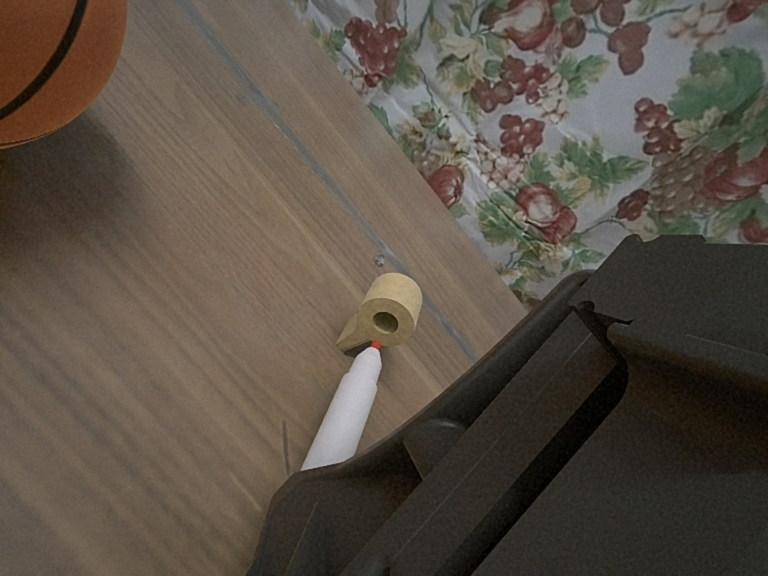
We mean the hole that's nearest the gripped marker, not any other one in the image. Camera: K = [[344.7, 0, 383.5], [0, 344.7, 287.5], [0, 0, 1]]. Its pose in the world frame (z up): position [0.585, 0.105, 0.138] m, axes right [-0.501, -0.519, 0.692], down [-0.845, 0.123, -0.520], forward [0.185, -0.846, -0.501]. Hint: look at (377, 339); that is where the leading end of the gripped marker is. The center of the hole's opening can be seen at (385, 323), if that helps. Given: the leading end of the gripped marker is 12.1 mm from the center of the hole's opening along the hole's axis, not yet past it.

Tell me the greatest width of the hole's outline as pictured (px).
27

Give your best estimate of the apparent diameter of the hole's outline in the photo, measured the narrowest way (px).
21

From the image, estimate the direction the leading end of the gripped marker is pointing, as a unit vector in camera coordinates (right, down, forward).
[0.28, -0.62, 0.73]

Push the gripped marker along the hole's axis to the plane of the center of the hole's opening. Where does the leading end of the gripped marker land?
(383, 325)

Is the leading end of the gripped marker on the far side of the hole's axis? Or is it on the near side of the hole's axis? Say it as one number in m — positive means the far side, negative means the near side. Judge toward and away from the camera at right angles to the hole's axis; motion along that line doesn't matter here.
0.002

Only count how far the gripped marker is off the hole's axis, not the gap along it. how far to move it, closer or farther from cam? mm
closer, 2 mm

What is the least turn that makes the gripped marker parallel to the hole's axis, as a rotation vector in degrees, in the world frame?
[8, 4, -4]

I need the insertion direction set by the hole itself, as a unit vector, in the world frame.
[0.45, -0.89, 0.00]

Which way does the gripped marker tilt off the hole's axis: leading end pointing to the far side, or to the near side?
near side

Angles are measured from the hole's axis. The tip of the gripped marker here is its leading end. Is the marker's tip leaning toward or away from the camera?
It's leaning toward the camera.

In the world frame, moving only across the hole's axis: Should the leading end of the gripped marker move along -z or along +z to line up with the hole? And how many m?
0.002 m +z

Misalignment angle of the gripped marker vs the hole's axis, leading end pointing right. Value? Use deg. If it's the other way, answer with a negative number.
0
